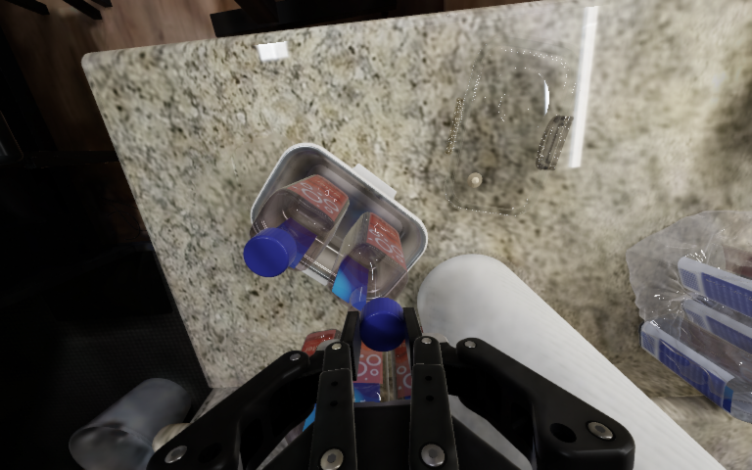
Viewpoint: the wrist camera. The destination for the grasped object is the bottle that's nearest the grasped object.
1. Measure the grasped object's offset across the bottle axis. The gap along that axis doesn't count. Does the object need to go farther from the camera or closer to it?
Farther from the camera, by 3.9 mm.

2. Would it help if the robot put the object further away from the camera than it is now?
Yes

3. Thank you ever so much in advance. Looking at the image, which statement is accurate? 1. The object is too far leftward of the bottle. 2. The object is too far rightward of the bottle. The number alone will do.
2

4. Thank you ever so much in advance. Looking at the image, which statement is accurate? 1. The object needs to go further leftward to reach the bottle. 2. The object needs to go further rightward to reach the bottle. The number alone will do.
1

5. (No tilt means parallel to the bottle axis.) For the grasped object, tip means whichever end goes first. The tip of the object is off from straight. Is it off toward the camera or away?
away

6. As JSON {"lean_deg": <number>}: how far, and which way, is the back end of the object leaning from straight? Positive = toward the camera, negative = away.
{"lean_deg": 3}
